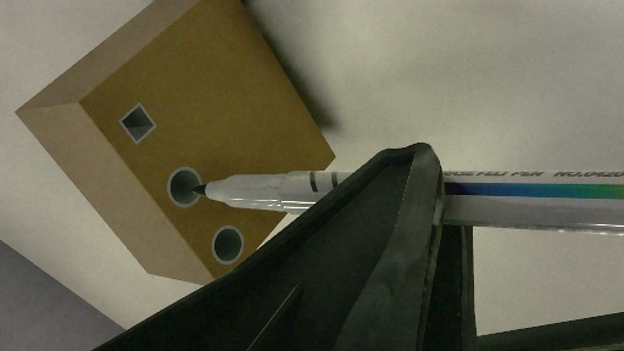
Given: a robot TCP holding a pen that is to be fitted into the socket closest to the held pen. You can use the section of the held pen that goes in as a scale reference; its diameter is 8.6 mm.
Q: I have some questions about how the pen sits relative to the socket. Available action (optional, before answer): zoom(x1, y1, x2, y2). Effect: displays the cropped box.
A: zoom(150, 130, 280, 260)
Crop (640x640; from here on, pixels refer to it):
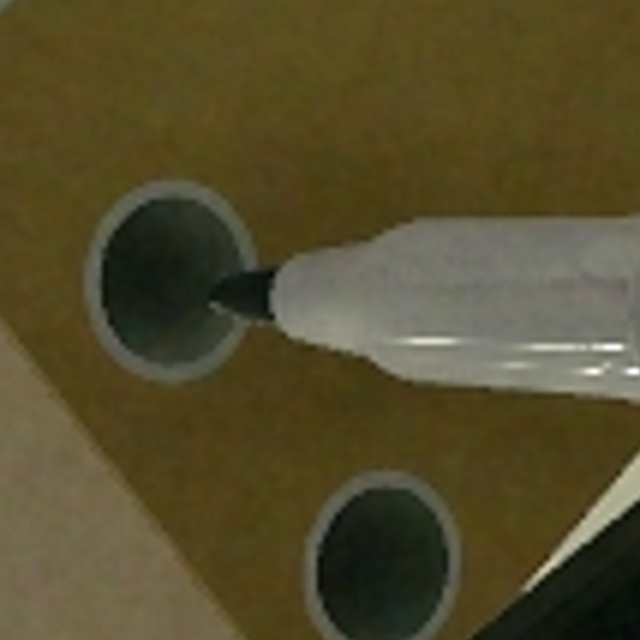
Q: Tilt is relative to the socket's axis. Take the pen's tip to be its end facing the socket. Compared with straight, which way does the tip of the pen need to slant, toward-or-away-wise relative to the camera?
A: Away from the camera
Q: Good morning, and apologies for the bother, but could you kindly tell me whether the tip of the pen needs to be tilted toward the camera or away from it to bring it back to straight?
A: Away
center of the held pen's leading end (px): (218, 294)
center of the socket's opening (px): (172, 281)
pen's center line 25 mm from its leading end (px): (539, 304)
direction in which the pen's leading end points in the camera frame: [-0.74, -0.01, 0.67]
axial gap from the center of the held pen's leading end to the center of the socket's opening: 4 mm
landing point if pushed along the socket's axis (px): (176, 292)
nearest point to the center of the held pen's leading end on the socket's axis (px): (215, 282)
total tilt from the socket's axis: 5.9 degrees
